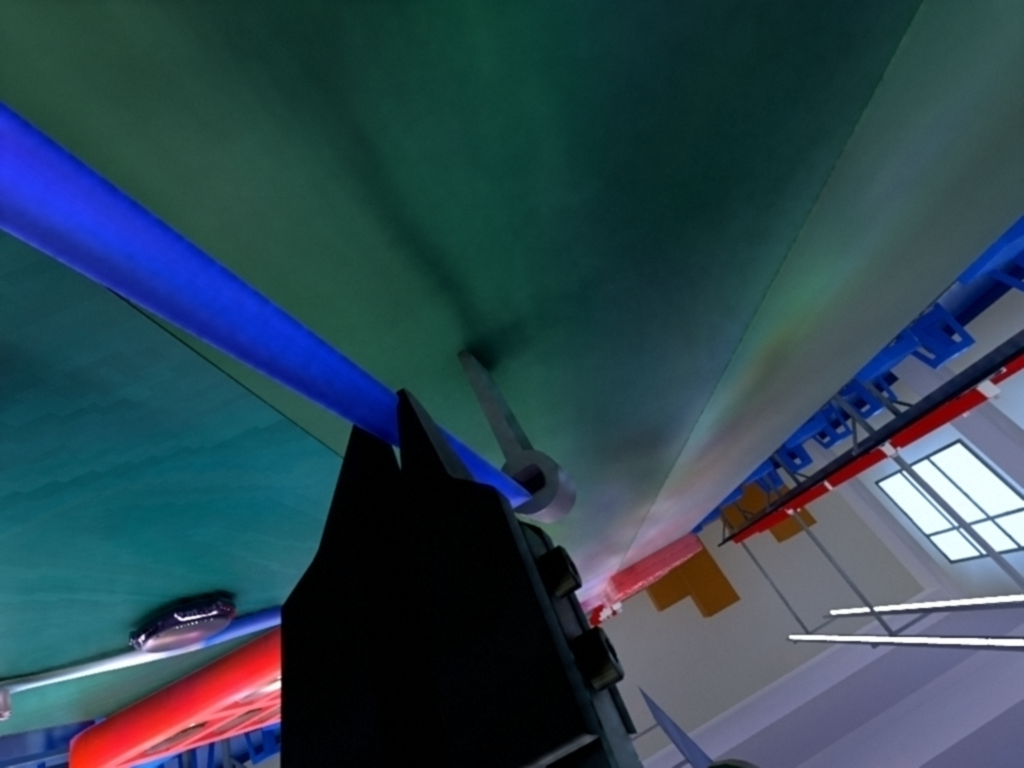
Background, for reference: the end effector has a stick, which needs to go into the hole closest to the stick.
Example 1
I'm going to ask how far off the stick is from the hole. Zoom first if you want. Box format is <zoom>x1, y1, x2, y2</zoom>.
<zoom>460, 420, 600, 560</zoom>
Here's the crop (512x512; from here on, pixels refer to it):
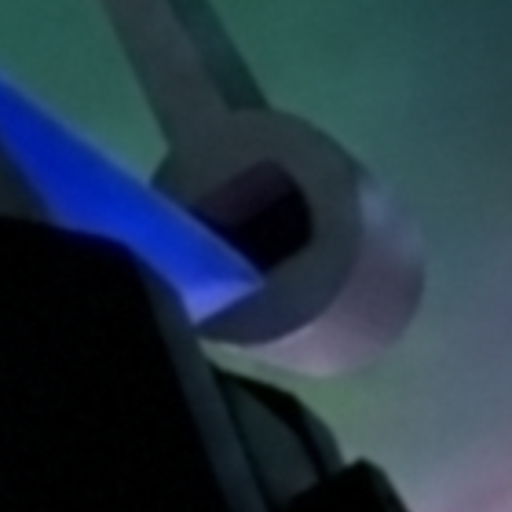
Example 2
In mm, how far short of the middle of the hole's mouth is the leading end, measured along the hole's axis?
2.4 mm
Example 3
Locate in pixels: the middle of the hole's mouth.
(247, 224)
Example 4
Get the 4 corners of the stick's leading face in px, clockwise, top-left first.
(184, 317), (263, 273), (269, 285), (189, 330)
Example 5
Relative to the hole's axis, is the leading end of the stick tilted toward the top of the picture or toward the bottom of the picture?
down
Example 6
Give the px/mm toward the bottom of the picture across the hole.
10.9
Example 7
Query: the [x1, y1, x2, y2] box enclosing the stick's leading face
[184, 273, 269, 330]
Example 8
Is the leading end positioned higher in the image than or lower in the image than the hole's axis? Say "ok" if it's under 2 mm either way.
lower
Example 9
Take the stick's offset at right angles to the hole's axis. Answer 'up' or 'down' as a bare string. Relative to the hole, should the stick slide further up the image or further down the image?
up
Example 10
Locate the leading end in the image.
(226, 301)
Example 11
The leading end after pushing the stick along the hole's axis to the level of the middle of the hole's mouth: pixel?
(235, 305)
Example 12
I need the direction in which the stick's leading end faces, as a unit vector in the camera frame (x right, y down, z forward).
[0.33, 0.42, 0.85]
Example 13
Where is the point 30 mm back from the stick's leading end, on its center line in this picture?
(103, 222)
